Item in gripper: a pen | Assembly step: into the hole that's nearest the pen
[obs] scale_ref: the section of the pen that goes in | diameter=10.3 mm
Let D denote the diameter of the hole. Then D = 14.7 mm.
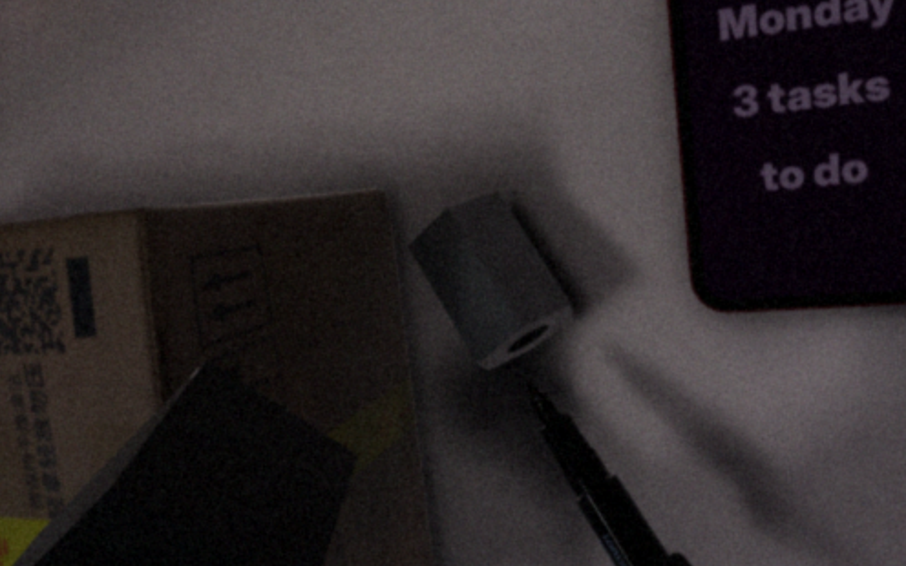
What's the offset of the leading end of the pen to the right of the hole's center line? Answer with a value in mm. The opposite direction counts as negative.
-6.8

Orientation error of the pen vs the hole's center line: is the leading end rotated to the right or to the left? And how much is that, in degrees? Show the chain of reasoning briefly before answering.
Leading end at (527, 381)
50 mm back along its center line: (622, 530)
If it were straight, that would be at (620, 531)
The difference has a component of 3.2 px to the right
At about 3.64 px/mm, that's 3.2 / 3.64 = 0.9 mm
Its rear end leans asin(0.9 / 50) = 1° that way, so its leading end points to the left
=> Left, 1°
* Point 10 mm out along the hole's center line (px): (545, 366)
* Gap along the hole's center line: 10.0 mm
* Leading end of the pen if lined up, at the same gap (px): (545, 366)
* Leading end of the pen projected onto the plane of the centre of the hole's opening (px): (510, 353)
